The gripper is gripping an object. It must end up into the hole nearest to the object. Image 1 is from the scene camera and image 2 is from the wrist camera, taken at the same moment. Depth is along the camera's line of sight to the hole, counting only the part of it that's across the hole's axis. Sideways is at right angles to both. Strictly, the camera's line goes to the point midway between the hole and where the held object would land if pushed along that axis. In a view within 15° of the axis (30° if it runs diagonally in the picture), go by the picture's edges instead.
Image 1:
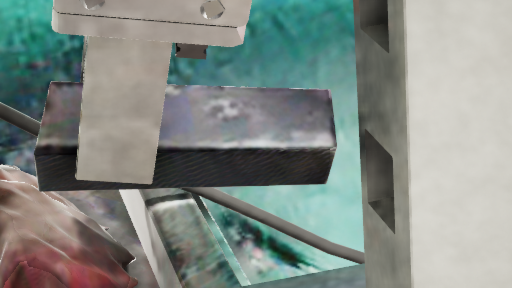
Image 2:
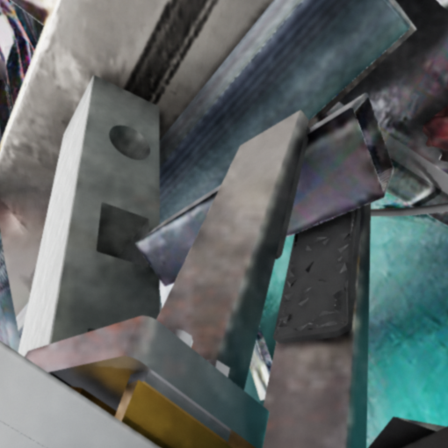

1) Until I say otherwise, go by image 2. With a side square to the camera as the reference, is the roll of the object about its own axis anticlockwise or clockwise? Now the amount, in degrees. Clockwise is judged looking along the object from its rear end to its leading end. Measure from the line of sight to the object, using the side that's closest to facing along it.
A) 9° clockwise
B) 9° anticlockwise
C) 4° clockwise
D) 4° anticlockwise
B

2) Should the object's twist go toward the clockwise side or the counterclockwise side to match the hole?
counterclockwise

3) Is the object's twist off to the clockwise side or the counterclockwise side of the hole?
clockwise

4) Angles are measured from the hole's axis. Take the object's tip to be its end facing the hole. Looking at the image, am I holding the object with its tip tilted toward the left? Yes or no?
Yes

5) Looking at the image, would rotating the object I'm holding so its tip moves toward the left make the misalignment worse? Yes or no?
Yes

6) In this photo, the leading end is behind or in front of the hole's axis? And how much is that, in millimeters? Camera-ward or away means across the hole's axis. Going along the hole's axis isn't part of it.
3 mm in front

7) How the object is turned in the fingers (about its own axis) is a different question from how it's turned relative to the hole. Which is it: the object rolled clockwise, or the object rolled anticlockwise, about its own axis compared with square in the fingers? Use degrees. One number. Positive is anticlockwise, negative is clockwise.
-21

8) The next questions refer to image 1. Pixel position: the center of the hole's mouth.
(379, 180)

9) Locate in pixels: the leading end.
(329, 137)

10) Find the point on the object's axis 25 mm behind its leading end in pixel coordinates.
(253, 137)

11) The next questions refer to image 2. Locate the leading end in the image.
(165, 251)

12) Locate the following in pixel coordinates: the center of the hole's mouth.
(124, 233)

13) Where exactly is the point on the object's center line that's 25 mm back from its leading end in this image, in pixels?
(209, 228)

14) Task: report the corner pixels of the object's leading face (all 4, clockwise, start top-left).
(133, 243), (167, 218), (193, 258), (163, 288)

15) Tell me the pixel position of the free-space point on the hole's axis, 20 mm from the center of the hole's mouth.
(145, 207)

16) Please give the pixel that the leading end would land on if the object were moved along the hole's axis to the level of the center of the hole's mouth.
(152, 264)

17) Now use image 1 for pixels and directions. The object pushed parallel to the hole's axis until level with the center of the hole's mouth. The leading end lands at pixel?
(362, 131)

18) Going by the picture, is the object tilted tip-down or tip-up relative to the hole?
tip-down

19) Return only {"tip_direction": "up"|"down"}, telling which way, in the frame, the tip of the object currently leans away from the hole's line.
{"tip_direction": "down"}
